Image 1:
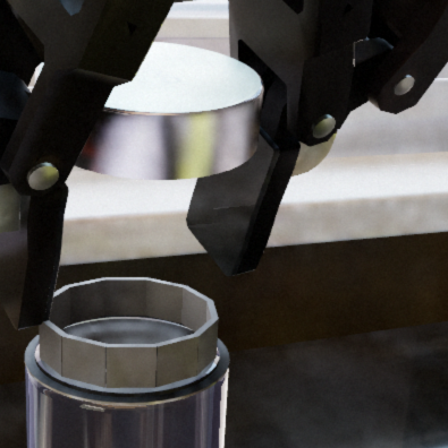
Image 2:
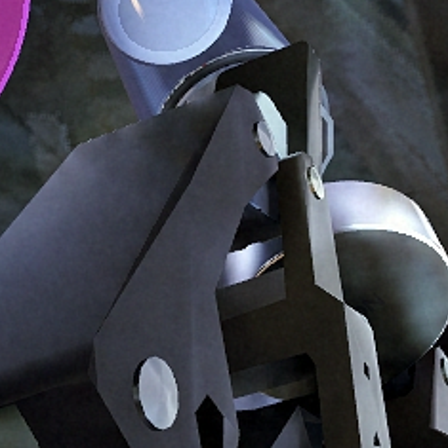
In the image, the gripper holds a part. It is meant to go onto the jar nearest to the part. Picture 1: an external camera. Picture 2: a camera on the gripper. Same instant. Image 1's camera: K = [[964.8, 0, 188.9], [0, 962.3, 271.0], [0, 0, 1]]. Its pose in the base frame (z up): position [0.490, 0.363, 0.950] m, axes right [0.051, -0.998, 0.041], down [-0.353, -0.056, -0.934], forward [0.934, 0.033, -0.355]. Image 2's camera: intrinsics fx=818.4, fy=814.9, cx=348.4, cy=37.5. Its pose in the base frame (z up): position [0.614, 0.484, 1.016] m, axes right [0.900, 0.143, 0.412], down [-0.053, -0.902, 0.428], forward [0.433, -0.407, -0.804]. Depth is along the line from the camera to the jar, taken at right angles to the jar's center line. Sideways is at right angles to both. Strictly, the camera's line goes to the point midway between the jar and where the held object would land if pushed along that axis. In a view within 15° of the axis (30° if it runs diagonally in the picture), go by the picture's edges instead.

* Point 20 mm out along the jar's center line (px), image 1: [130, 217]
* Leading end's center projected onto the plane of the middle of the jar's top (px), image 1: [142, 307]
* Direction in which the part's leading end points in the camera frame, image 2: [-0.27, -0.47, 0.84]
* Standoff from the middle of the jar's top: 36.8 mm
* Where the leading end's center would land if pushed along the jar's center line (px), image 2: [263, 165]
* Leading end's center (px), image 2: [327, 271]
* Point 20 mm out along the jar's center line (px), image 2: [290, 208]
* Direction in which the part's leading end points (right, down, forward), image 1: [-0.07, 0.87, 0.49]
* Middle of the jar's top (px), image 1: [128, 309]
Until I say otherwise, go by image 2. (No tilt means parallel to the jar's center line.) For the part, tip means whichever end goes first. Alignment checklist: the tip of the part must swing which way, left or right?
left
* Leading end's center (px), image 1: [147, 134]
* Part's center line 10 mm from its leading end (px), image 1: [149, 85]
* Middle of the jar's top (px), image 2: [258, 156]
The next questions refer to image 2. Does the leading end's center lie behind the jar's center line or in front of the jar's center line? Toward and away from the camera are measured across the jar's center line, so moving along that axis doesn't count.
Behind
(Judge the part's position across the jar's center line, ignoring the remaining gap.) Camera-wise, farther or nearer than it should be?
Farther
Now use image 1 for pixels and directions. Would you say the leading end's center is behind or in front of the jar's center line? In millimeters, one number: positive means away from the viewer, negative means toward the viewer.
1.2
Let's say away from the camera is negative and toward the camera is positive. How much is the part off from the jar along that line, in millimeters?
-1.2 mm
